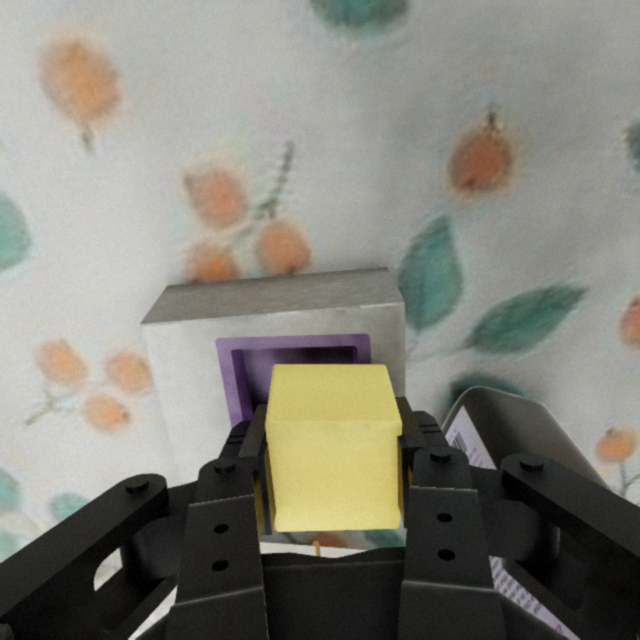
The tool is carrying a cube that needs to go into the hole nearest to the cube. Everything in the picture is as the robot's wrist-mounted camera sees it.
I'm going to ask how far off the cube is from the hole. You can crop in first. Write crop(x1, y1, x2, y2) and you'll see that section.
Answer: crop(180, 200, 560, 580)
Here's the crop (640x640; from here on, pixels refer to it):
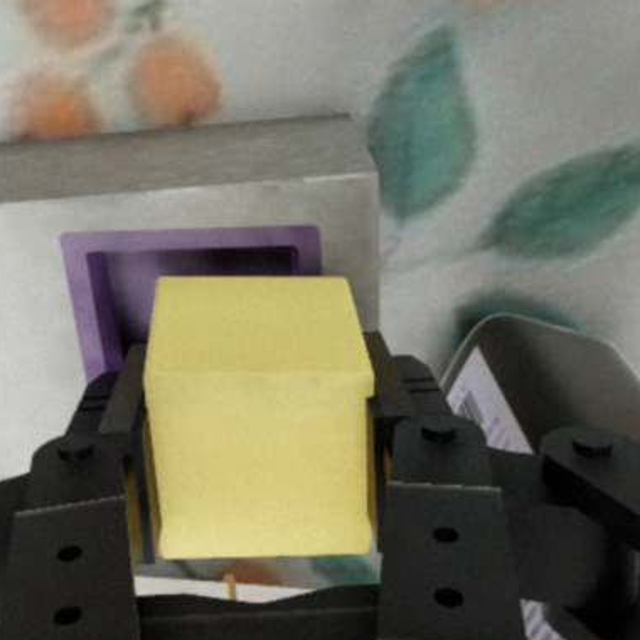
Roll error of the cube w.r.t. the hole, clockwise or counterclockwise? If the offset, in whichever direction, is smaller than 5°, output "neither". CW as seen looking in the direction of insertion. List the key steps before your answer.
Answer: Across its leading end, its midline runs from x=165, y=362 to x=348, y=353
Matched to the hole, that would run from x=165, y=364 to x=348, y=352
So it's rolled about 1° clockwise
Final answer: neither
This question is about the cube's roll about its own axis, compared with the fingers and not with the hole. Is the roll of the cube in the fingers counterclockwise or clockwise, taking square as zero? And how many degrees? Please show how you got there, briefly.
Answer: Across its leading end, its midline runs from x=165, y=362 to x=348, y=353
Square in the fingers, that would run from x=165, y=363 to x=348, y=352
So it's rolled about 1° clockwise
Final answer: 1° clockwise
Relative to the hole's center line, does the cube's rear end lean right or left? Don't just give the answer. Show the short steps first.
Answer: Leading end at x=256, y=358
30 mm back along its center line: x=260, y=455
If it were straight, that would be at x=267, y=466
The difference has a component of 6.5 px left
At about 6.11 px/mm, that's 6.5 / 6.11 = 1.1 mm
Its rear end leans asin(1.1 / 30) = 2° that way, so its leading end points right
Final answer: left
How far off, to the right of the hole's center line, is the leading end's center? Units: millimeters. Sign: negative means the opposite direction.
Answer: 10.6
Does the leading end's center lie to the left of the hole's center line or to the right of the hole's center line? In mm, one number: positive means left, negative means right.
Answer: -10.6
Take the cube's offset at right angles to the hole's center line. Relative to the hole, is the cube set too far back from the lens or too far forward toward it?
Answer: Too far back from the lens, 3.3 mm.
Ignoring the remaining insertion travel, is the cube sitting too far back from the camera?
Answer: Yes.
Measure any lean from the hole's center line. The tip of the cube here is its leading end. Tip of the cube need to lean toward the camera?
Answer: Yes
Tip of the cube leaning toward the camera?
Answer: No
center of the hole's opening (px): x=202, y=337
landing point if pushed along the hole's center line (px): x=255, y=348
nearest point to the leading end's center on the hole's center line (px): x=202, y=347
